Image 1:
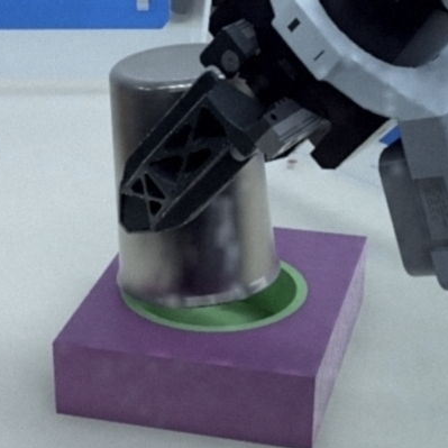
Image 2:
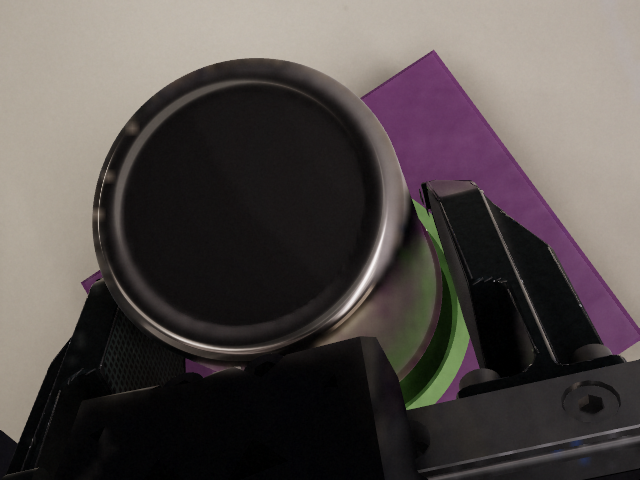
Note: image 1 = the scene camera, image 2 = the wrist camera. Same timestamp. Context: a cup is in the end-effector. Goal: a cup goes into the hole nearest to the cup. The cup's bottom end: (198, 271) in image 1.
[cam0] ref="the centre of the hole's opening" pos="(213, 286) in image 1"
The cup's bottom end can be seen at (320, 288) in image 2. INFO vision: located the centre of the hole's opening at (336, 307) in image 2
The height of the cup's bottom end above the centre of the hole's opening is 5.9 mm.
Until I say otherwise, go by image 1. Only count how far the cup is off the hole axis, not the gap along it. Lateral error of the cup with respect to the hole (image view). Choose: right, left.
Left
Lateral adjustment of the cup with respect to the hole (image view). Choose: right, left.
Right
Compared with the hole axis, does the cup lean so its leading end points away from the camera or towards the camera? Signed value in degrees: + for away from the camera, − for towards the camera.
-1
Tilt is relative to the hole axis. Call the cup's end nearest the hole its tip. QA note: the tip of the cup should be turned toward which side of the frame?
Left
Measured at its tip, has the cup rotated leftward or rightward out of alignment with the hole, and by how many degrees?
Rightward, 5°
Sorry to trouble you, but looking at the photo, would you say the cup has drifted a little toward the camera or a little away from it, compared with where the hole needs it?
away
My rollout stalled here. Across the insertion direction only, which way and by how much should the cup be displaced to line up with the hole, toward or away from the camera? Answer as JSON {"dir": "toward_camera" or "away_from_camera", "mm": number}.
{"dir": "toward_camera", "mm": 1}
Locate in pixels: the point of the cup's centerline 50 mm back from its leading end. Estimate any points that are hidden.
(186, 141)
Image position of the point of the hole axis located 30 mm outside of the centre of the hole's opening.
(214, 211)
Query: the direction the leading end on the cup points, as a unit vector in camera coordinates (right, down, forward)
[0.11, 0.89, 0.45]
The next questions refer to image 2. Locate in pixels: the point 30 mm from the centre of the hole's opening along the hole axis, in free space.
(325, 297)
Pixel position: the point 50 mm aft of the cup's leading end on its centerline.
(278, 243)
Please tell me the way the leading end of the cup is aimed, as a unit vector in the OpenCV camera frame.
[0.16, 0.23, 0.96]
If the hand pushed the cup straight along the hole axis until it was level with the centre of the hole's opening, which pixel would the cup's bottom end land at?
(323, 290)
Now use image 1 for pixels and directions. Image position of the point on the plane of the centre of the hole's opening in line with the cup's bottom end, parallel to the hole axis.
(198, 285)
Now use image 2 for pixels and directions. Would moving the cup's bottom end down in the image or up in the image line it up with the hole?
Down
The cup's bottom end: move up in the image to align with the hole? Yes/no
No
